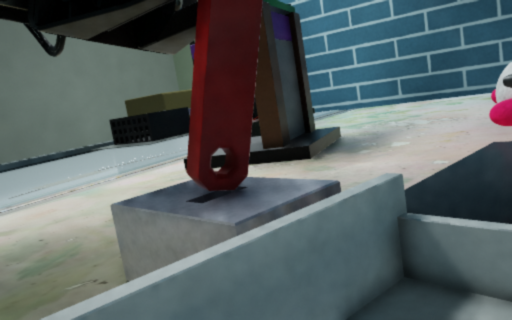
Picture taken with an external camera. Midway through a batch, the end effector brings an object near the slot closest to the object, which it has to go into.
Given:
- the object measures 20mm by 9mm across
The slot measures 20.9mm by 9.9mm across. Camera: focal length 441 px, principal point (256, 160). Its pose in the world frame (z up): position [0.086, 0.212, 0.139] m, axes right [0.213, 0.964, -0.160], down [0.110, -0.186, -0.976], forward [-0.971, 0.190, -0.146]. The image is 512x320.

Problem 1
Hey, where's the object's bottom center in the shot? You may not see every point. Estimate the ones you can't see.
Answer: (216, 188)
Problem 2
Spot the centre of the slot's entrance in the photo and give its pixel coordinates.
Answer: (217, 194)
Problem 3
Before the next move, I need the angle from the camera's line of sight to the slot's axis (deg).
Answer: 78°
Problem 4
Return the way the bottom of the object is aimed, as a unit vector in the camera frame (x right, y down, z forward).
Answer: [-0.09, 0.99, 0.12]
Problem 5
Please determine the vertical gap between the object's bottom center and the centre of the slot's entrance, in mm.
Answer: 2 mm
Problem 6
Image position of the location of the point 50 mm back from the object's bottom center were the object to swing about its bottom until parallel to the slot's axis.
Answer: (190, 44)
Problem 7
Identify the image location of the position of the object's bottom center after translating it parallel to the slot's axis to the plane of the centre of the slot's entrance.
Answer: (217, 193)
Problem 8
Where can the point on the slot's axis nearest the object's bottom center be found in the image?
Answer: (216, 188)
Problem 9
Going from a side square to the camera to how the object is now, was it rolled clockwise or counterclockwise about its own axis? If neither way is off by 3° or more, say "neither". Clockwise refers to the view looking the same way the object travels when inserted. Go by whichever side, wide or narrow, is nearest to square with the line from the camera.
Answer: counterclockwise
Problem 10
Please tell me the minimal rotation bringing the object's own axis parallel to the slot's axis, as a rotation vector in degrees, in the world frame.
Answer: [14, -2, 0]
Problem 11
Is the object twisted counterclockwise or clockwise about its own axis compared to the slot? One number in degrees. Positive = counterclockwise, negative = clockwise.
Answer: -10
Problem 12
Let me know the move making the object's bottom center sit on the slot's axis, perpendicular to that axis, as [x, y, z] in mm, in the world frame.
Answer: [0.7, -0.1, 0.0]
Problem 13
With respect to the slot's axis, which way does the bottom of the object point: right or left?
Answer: left
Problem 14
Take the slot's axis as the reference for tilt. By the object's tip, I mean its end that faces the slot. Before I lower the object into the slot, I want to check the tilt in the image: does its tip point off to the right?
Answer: No
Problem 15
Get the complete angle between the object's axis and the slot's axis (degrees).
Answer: 14°
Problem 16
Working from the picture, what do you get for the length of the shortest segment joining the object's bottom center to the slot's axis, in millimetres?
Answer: 1 mm
